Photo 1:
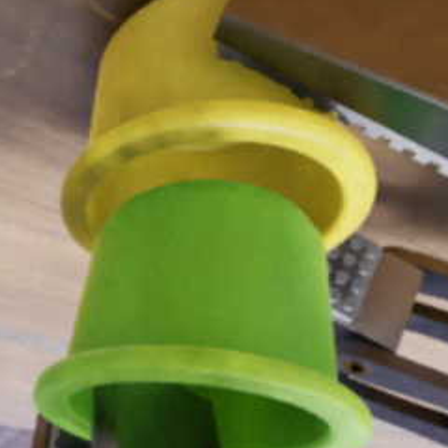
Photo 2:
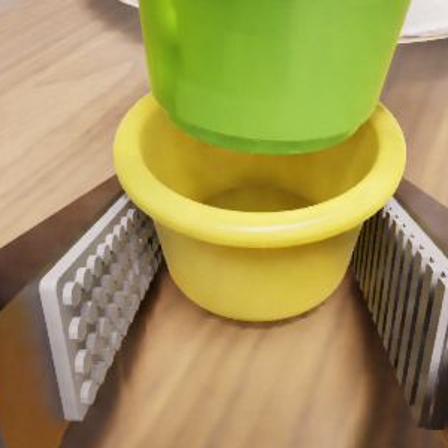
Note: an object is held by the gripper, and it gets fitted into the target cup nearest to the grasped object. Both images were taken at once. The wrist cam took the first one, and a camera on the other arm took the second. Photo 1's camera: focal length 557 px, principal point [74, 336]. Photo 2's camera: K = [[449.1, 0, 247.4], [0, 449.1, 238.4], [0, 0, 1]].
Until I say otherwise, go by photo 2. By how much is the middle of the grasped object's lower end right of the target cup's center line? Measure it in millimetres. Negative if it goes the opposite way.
0.4
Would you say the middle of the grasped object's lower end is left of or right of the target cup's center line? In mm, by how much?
Right, 0.4 mm
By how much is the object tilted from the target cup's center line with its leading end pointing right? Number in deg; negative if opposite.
-4
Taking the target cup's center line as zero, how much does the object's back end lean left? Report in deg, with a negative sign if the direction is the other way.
-4
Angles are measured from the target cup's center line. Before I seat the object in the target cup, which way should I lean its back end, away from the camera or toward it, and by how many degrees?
Toward the camera, by 6 degrees.
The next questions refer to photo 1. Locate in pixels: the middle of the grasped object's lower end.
[205, 245]
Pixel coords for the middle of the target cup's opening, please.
[208, 223]
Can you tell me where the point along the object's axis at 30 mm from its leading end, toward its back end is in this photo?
[192, 403]
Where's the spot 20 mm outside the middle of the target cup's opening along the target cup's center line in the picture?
[208, 325]
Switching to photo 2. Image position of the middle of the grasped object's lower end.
[261, 103]
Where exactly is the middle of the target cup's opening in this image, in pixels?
[259, 127]
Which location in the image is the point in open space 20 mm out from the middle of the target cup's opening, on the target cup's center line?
[260, 17]
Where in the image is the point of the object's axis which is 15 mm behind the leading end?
[270, 14]
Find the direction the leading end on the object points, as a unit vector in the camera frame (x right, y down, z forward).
[-0.07, 0.74, 0.66]
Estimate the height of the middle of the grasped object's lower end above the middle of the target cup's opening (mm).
4.7 mm
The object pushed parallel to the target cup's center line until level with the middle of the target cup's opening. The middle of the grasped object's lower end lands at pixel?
[261, 125]
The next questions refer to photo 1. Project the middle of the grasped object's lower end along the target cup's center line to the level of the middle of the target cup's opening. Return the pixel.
[205, 222]
